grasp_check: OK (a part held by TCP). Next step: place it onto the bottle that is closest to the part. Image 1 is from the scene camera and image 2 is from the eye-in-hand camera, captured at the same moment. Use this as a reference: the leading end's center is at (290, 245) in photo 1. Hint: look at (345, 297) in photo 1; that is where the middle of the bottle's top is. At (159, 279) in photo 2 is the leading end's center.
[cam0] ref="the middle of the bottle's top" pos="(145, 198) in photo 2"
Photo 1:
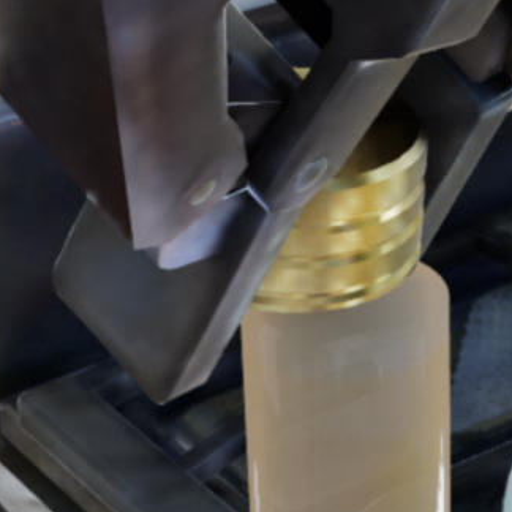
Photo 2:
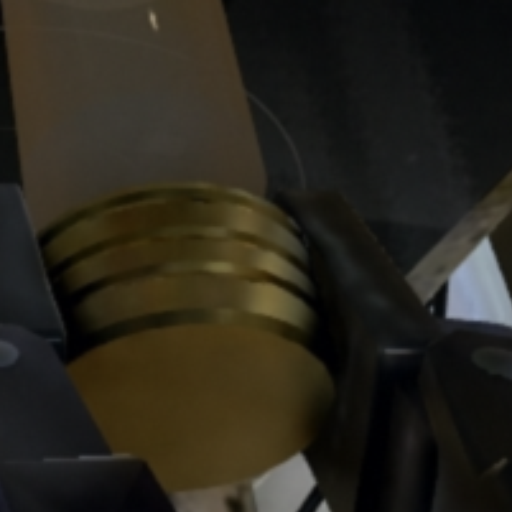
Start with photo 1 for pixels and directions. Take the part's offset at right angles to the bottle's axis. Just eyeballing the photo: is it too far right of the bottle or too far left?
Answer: It's too far left.

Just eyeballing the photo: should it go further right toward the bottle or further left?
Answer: It should go further right.

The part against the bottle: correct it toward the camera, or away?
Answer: toward the camera

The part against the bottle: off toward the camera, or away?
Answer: away

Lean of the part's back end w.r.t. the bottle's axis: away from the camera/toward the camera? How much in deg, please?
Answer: toward, 1 degree
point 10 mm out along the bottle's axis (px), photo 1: (343, 222)
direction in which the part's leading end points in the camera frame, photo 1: [-0.08, 0.89, 0.45]
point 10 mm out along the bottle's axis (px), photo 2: (159, 278)
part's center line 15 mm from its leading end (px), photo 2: (180, 400)
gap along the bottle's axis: 5 mm
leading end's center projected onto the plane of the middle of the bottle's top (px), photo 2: (152, 238)
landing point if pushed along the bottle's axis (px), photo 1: (291, 284)
